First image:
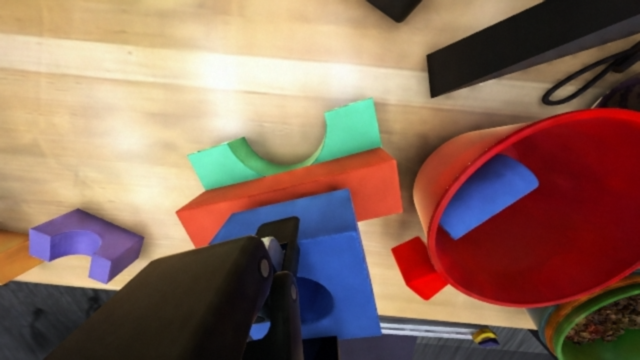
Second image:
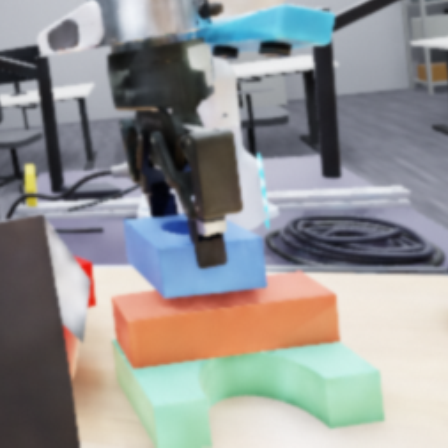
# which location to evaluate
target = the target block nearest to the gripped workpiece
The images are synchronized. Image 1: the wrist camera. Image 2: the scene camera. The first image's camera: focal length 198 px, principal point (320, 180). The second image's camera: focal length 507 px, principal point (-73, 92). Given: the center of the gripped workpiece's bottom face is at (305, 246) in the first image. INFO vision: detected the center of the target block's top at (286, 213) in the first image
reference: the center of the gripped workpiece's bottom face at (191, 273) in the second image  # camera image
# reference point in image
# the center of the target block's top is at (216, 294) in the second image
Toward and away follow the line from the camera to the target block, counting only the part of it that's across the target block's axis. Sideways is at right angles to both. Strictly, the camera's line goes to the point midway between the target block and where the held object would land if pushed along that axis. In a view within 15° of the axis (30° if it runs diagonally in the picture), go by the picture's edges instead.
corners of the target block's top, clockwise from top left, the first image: (172, 213), (396, 159), (404, 213), (198, 256)
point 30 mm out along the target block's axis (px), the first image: (275, 242)
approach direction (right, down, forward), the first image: [0.03, -0.35, 0.94]
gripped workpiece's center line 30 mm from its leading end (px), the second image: (187, 236)
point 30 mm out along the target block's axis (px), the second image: (212, 256)
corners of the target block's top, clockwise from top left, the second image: (109, 295), (299, 269), (337, 292), (126, 321)
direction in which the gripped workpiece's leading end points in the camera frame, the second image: [0.12, 0.99, 0.02]
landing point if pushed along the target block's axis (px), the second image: (191, 279)
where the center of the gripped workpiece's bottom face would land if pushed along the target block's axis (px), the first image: (306, 242)

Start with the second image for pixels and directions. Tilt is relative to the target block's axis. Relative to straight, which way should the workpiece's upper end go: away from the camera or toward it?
Its upper end should go toward the camera.

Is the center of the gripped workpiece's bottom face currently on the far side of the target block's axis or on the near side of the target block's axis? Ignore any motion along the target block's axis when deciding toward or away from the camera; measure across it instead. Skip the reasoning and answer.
far side

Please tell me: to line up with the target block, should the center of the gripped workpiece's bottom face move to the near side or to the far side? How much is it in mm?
near side, 20.3 mm
